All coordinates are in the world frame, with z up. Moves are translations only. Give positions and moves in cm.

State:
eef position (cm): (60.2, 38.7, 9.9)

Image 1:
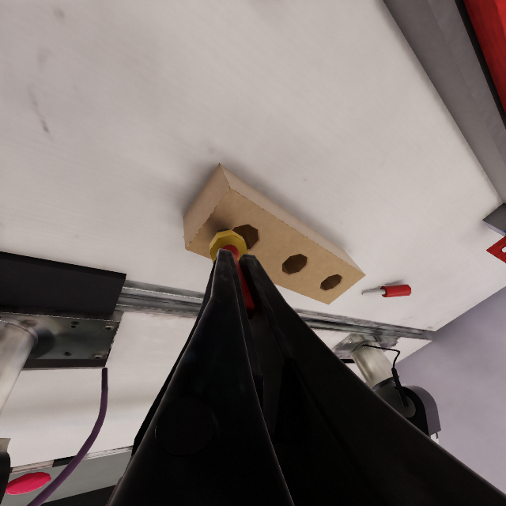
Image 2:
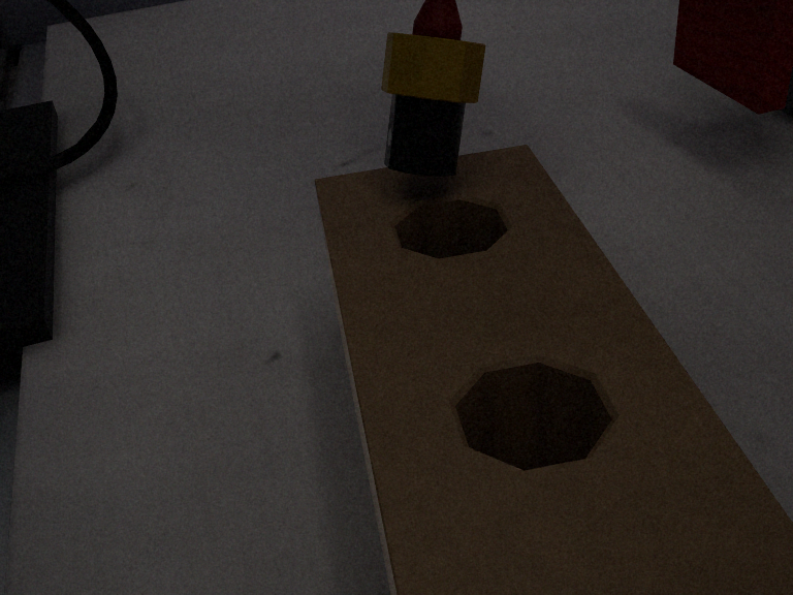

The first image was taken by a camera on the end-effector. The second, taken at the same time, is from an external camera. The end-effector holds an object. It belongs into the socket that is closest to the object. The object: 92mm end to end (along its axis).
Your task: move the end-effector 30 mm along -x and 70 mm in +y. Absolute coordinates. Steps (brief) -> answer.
Now at (60.2, 38.7, 9.9)
Move by (-3.0, 7.0, 0.0)
x: 60.2 - 3.0 = 57.2
y: 38.7 + 7.0 = 45.7
z: 9.9 + 0.0 = 9.9
Final answer: (57.2, 45.7, 9.9)
